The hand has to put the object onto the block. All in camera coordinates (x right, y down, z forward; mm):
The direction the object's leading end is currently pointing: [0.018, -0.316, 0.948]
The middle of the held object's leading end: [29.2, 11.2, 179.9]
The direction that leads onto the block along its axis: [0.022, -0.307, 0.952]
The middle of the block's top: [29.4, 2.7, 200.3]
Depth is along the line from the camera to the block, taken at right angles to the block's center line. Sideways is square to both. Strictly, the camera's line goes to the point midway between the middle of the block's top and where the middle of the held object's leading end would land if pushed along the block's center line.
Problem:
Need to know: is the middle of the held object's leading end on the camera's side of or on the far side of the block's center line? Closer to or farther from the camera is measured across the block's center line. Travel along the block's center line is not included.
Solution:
Far side

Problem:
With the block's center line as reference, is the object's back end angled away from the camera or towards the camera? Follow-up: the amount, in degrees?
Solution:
Away, 0.6 degrees

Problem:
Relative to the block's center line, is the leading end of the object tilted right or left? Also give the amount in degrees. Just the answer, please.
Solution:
0.0 degrees
